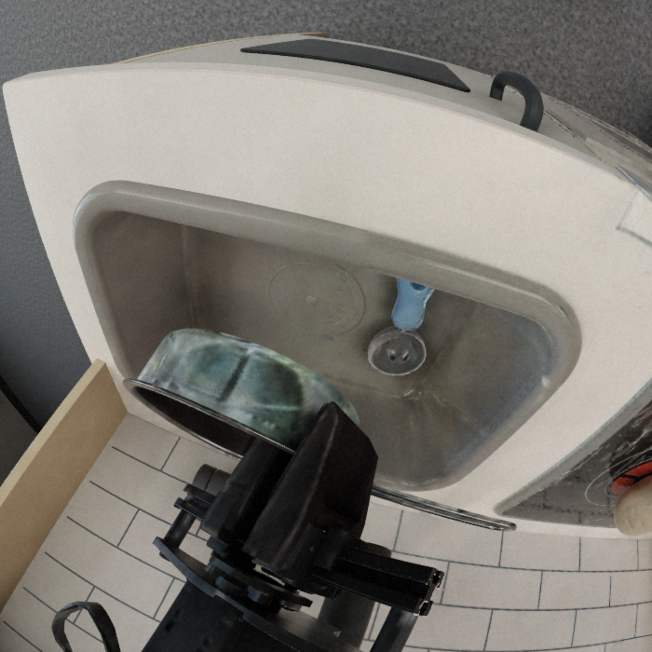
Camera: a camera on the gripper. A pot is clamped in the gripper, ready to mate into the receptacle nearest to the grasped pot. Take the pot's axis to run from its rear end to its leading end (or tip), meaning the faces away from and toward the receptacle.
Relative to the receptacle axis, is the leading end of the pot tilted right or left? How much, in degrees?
right, 1.0 degrees
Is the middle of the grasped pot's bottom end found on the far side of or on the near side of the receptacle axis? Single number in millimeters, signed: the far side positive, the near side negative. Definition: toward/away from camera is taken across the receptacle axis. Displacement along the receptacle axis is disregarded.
-23.5
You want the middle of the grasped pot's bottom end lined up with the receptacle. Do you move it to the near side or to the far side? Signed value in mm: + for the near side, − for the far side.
-23.5
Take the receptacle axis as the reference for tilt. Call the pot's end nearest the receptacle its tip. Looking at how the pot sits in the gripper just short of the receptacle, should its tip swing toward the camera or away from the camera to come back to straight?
Its tip should swing 15.7° away from the camera.
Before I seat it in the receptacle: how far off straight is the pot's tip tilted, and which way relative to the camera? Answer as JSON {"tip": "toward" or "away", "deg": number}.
{"tip": "toward", "deg": 15.7}
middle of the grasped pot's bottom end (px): (261,383)
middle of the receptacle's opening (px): (286,385)
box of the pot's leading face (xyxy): [172, 325, 358, 426]
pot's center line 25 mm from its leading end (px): (236,436)
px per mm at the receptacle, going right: 2.0
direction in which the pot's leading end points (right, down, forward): [0.41, -0.78, 0.48]
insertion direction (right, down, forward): [0.36, -0.62, 0.70]
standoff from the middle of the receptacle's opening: 19.7 mm
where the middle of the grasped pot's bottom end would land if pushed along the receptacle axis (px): (276,350)
